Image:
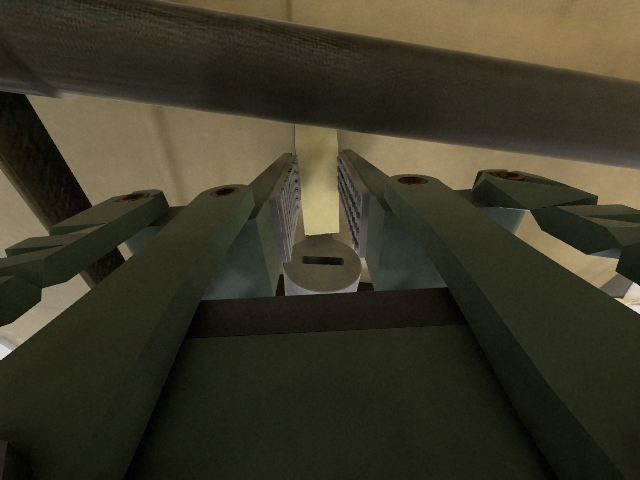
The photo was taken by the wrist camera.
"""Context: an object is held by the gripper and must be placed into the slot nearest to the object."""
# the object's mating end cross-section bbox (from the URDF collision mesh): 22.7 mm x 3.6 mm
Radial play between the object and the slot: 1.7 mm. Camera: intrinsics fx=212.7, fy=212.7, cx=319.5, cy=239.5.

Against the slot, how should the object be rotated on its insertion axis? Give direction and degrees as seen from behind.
Clockwise 6.7°
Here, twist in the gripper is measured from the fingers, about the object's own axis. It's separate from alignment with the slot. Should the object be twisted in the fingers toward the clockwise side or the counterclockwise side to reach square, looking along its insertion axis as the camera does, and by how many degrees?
the clockwise side, 5.3 degrees
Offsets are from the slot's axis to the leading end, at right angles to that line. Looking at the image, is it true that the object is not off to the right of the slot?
Yes
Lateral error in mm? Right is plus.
-1.7 mm
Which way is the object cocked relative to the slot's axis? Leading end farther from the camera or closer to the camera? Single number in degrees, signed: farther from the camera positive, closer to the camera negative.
-5.8
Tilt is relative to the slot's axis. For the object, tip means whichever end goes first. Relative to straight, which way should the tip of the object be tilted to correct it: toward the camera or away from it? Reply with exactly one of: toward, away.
away
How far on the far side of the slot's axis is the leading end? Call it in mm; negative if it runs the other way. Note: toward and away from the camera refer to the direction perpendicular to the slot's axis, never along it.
16.8
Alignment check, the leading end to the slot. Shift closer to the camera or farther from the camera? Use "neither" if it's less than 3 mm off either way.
closer
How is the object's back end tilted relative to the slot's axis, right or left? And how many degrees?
left, 6.9°
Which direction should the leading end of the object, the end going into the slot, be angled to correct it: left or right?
left
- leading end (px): (322, 233)
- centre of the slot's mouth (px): (322, 260)
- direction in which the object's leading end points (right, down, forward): [0.06, 0.85, 0.52]
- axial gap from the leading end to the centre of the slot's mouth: 8.5 mm
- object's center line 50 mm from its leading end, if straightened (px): (327, 154)
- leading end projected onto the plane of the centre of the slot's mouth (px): (321, 243)
